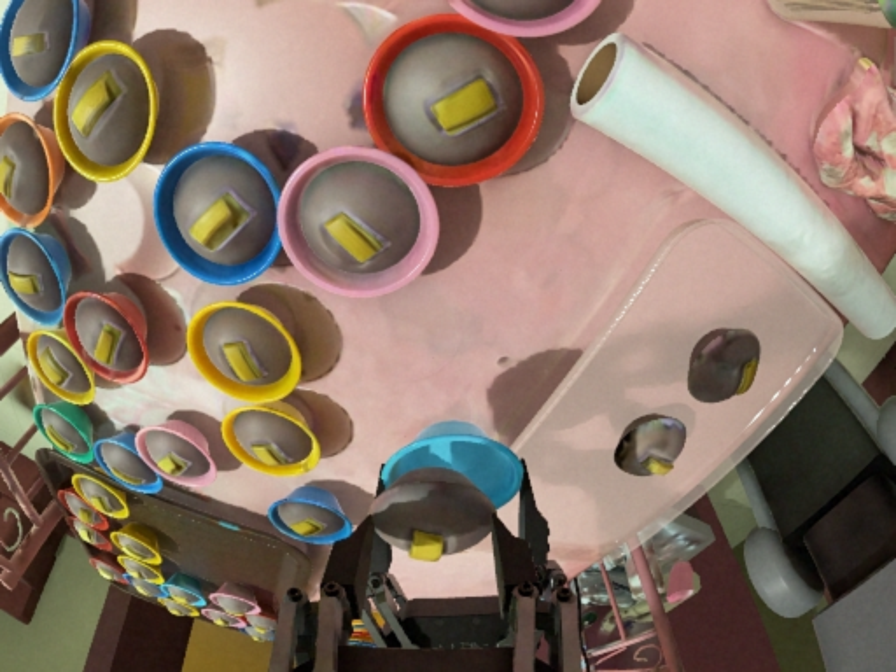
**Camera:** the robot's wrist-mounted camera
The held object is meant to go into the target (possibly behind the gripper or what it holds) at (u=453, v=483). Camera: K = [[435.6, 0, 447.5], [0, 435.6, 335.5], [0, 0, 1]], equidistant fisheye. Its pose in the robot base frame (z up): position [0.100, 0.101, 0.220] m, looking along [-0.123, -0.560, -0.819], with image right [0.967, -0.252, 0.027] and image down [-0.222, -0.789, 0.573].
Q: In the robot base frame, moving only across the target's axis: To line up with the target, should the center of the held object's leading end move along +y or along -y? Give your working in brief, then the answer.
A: Move right ≈ 10.3 mm, along [0.97, -0.24, 0.00]
Move farther from the camera ≈ 4.8 mm, along [-0.24, -0.97, 0.00]
y: 10.3 × -0.24 + 4.8 × -0.97 = -7.1 mm
Final answer: -y

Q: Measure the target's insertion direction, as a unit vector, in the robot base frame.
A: [0.00, 0.00, -1.00]

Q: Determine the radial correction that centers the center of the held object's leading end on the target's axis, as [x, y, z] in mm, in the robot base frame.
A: [8.8, -7.2, 0.0]

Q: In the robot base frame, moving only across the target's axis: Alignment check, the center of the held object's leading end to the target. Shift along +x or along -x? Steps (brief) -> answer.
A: Move right ≈ 10.3 mm, along [0.97, -0.24, 0.00]
Move farther from the camera ≈ 4.8 mm, along [-0.24, -0.97, 0.00]
x: 10.3 × 0.97 + 4.8 × -0.24 = 8.8 mm
Final answer: +x

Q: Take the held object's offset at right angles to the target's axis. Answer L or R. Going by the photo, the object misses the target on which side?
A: L

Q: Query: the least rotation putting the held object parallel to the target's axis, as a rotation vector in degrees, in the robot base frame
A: [2, 1, 0]

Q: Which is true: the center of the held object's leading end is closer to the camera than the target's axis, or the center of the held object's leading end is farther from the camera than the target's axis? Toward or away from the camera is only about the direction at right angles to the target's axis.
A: Closer

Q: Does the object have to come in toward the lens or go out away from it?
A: out
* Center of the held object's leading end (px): [433, 490]
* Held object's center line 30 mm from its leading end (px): [433, 540]
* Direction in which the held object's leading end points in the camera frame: [-0.01, -0.55, 0.83]
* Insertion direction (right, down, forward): [-0.03, -0.57, 0.82]
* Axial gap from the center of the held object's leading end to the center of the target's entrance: 7.3 mm
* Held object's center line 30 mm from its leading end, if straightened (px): [434, 540]
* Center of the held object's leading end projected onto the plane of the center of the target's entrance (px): [433, 479]
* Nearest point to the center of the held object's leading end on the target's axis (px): [454, 494]
